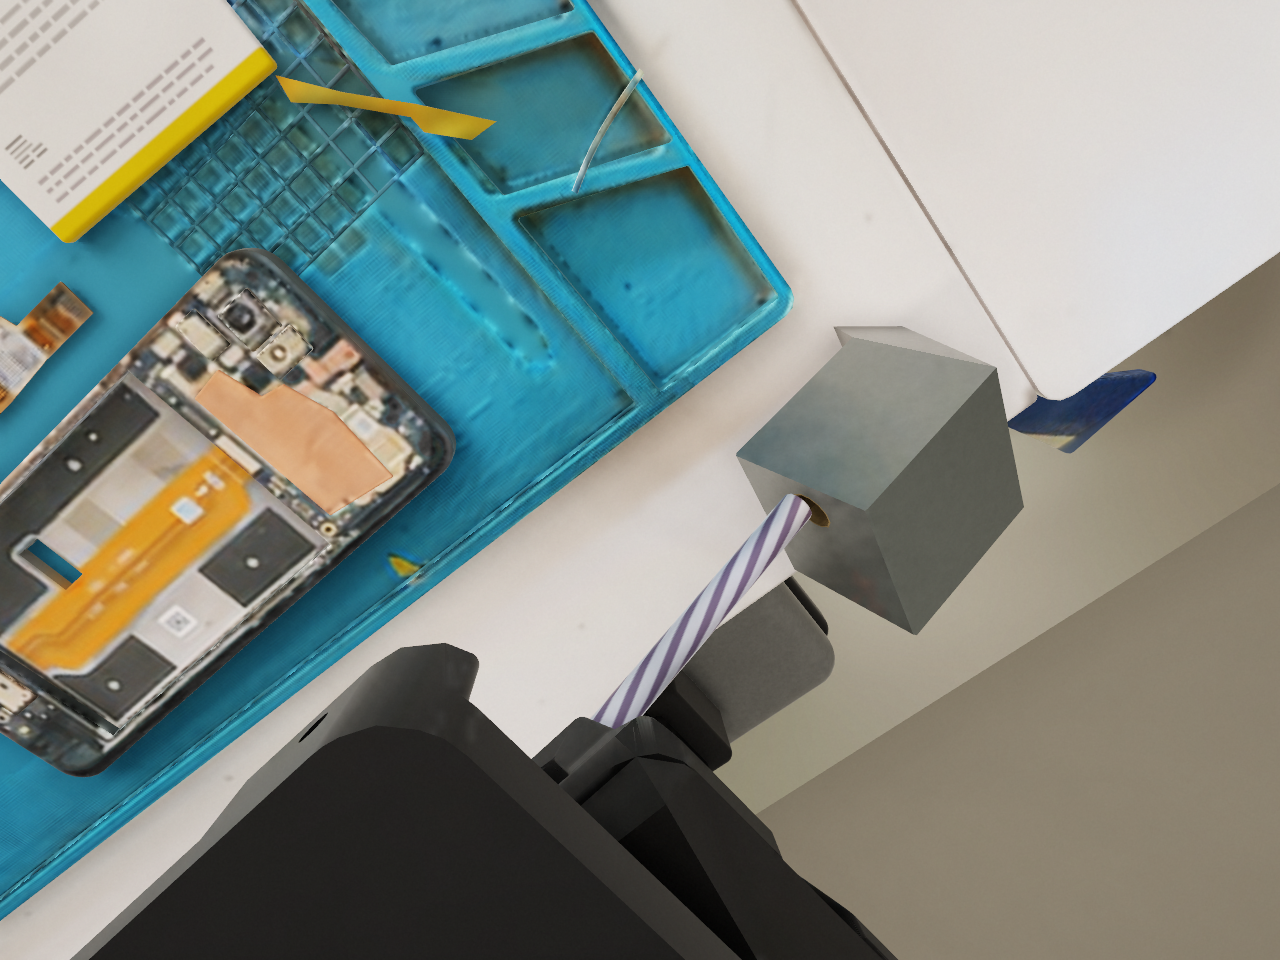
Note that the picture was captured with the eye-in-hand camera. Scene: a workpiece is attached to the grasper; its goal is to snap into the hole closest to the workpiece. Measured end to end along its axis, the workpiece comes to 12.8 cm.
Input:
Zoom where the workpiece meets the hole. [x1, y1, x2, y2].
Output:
[710, 440, 860, 590]
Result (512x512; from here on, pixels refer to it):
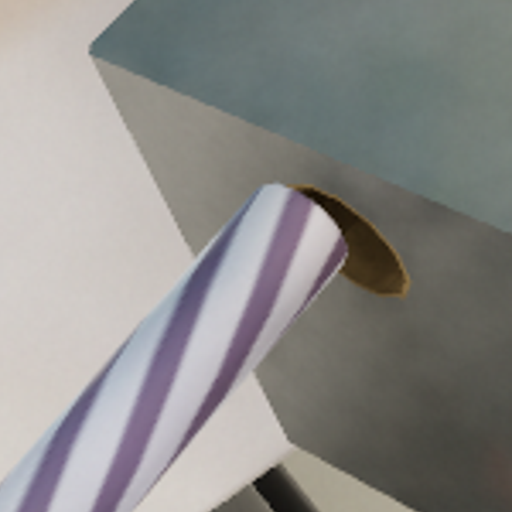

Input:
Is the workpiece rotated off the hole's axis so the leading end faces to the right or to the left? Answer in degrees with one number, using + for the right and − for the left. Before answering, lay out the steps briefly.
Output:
Leading end at [304, 221]
20 mm back along its center line: [118, 437]
If it were straight, that would be at [105, 431]
The difference has a component of 13.3 px to the right
At about 15.75 px/mm, that's 13.3 / 15.75 = 0.8 mm
Its rear end leans asin(0.8 / 20) = 2° that way, so its leading end points to the left
Answer: -2

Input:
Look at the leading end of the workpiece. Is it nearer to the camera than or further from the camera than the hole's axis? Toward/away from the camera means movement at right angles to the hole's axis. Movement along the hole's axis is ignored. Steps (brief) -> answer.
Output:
Leading end at [304, 221], hole at [346, 241]
Gap along the axis ≈ 2.2 mm
Pushed straight in, it lands at [326, 198]
Its miss has a component of 18.8 px nearer to the camera
Scale that way ≈ 5.62 px/mm
Offset = 18.8 / 5.62 = 3.3 mm
Answer: Nearer

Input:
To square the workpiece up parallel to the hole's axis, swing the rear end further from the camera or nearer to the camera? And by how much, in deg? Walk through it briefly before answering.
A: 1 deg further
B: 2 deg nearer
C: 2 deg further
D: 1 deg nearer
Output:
If it were straight, the workpiece would be seen about 68° from end-on
It's seen about 66° from end-on
Its rear end leans 68 - 66 = 2° nearer to the camera, so its leading end points further from the camera
Answer: C
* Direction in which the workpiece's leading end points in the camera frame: [0.66, -0.68, 0.31]
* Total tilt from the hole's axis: 4 deg
